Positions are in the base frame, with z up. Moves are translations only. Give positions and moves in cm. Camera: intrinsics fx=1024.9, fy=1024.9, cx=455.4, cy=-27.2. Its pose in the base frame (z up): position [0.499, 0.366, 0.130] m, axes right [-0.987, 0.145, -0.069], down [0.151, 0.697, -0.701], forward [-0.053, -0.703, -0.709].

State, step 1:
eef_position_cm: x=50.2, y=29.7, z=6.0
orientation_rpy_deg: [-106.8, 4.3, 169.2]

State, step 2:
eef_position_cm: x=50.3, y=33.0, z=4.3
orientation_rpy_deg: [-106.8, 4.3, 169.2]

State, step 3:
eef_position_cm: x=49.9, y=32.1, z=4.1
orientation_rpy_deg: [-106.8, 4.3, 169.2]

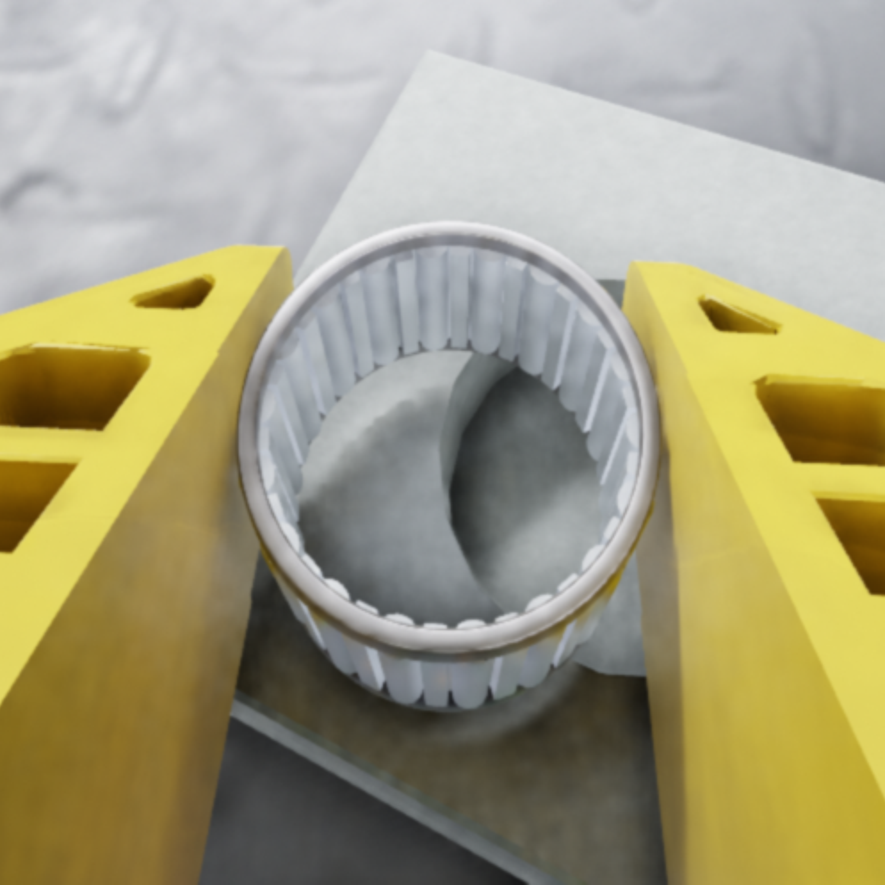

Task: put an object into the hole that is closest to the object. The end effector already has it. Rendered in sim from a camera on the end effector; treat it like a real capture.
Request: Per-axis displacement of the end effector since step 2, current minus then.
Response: x=-0.4, y=-0.9, z=-0.2
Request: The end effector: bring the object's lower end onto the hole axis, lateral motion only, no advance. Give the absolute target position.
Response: x=48.2, y=31.8, z=4.1
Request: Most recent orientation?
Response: [-106.8, 4.3, 169.2]
